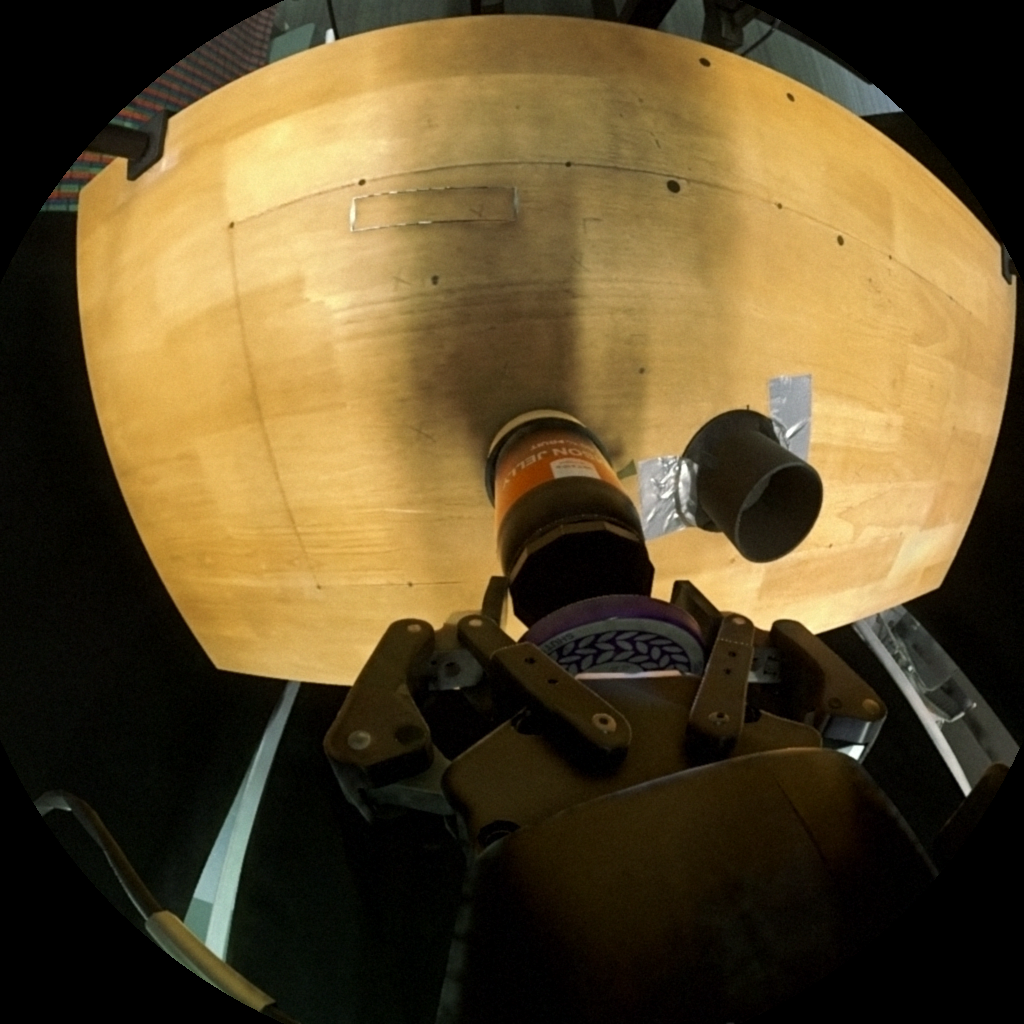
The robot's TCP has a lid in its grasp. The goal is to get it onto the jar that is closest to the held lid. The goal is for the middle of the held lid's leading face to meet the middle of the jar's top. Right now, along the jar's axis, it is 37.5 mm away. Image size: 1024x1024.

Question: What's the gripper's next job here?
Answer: Tilt the lid's rear end 4° right and 2° farther from the camera, pivoting on its leading end. Shift the lid 2 mm closer to the camera. Then guide it straight on.
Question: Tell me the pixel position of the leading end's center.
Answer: (607, 669)
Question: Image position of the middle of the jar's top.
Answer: (585, 593)
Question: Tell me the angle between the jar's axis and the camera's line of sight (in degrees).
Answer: 43
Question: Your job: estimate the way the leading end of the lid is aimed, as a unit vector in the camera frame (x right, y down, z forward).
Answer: [0.05, -0.47, 0.88]
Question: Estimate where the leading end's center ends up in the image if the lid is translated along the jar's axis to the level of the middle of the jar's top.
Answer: (587, 597)
